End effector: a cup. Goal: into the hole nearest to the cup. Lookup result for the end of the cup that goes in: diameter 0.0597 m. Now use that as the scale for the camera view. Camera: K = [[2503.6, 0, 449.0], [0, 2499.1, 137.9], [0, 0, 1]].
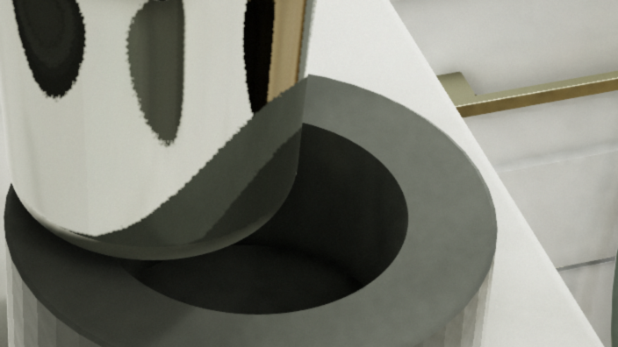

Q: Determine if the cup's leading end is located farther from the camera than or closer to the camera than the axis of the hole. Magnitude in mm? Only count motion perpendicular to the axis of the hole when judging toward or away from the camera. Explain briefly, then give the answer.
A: Leading end at (153, 181), hole at (253, 210)
Gap along the axis ≈ 2.8 mm
Pushed straight in, it lands at (153, 192)
Its miss has a component of 15.8 px farther from the camera
Scale that way ≈ 3.19 px/mm
Offset = 15.8 / 3.19 = 5.0 mm
=> Farther, 5.0 mm
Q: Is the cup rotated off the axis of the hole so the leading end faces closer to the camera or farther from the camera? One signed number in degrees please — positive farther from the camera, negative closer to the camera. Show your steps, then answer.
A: Leading end at (153, 181)
30 mm back along its center line: (154, 57)
If it were straight, that would be at (154, 59)
The difference has a component of 2.1 px farther from the camera
At about 3.08 px/mm, that's 2.1 / 3.08 = 0.7 mm
Its back end leans asin(0.7 / 30) = 1° that way, so its leading end points closer to the camera
=> -1
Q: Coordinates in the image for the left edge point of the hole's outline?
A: (96, 206)
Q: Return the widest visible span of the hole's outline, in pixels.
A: 312 px
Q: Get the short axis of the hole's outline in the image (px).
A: 197 px
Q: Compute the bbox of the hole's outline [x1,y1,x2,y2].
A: [96, 116, 408, 314]
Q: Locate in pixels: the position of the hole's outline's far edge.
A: (253, 116)
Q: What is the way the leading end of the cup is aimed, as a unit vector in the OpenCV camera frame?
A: [-0.07, 0.80, 0.59]
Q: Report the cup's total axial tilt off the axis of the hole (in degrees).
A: 1°
